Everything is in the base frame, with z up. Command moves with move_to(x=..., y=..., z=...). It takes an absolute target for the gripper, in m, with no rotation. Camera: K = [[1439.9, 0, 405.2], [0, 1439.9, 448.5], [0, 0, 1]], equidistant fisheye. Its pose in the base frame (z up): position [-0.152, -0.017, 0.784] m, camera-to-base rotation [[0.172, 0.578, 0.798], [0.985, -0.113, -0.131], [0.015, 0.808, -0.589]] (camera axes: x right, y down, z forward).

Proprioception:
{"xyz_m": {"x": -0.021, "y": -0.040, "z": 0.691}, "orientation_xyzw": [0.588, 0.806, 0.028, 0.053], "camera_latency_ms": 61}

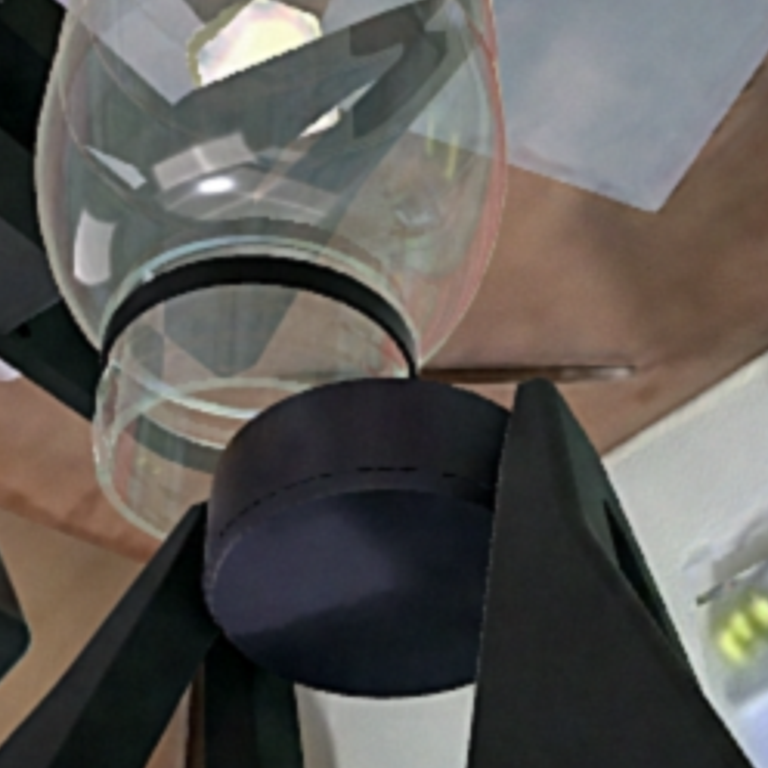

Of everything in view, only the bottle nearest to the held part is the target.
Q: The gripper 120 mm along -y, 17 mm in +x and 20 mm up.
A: move_to(x=-0.004, y=-0.160, z=0.711)
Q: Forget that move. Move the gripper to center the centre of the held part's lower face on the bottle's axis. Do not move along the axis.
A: move_to(x=-0.020, y=-0.056, z=0.691)
